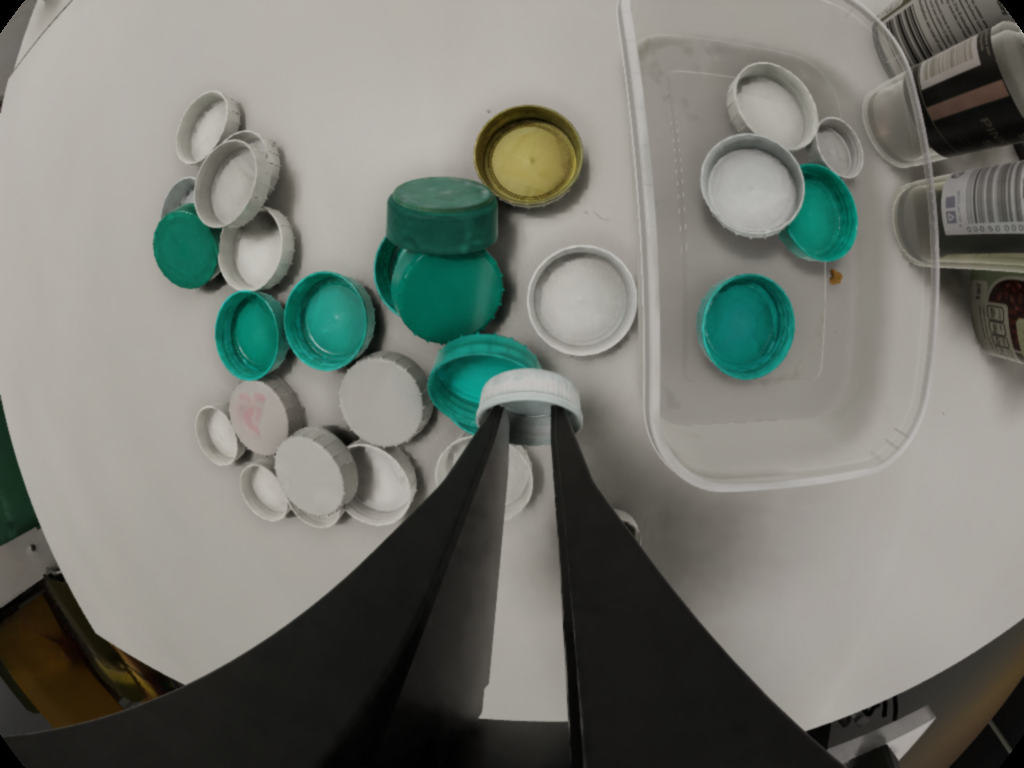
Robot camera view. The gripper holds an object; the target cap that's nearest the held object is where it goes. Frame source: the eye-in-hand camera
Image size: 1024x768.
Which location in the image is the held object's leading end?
(530, 391)

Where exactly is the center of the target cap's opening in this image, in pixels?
(484, 395)

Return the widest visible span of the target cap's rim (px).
111

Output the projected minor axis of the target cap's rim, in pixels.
69

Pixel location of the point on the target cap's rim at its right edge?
(541, 401)

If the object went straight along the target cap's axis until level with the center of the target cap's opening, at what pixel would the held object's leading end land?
(532, 344)

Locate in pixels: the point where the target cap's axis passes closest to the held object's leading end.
(478, 440)

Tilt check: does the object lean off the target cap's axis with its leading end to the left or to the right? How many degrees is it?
1° left

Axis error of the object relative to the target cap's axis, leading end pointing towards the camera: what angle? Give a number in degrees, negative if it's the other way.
+9

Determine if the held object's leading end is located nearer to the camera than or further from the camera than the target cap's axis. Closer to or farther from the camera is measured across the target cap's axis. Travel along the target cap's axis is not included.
Nearer

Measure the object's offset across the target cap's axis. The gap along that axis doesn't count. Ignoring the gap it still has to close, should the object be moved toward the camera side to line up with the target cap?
No
